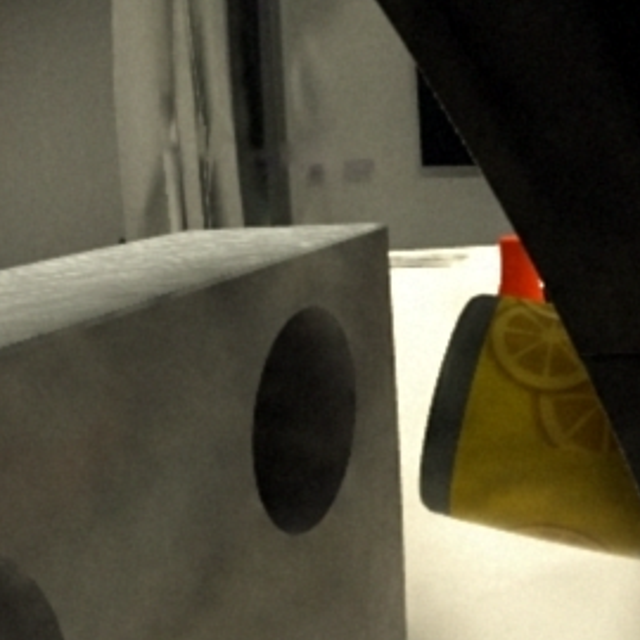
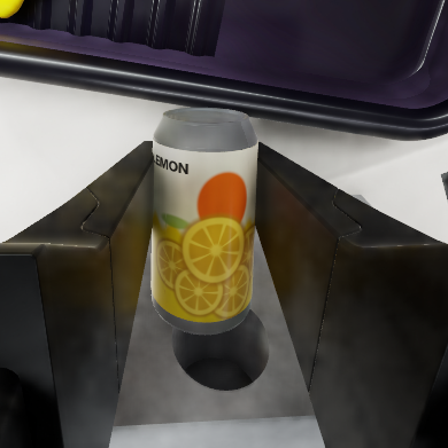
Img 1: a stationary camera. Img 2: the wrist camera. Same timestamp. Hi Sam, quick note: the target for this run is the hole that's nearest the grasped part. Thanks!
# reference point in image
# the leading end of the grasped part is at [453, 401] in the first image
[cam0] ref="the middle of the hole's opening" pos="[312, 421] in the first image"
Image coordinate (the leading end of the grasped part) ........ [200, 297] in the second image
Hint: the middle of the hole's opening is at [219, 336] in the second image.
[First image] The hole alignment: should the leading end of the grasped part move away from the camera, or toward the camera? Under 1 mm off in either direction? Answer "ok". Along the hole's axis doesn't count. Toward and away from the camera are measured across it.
Toward

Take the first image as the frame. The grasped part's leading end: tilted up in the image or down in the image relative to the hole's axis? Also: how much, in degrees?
10° up

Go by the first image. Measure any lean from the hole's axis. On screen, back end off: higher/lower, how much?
Lower, 10°

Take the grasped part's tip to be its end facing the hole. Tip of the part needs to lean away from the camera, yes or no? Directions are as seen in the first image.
Yes

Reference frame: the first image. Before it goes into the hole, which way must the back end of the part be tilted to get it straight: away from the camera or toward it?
The back end must be tilted 3° toward the camera.
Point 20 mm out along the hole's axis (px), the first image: [468, 435]
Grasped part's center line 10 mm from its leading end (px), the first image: [531, 418]
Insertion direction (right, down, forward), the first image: [-0.91, 0.01, 0.41]
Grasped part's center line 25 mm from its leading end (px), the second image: [203, 212]
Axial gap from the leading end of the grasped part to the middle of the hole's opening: 17 mm
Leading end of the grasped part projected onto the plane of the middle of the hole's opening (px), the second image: [199, 342]
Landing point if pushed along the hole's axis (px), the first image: [331, 393]
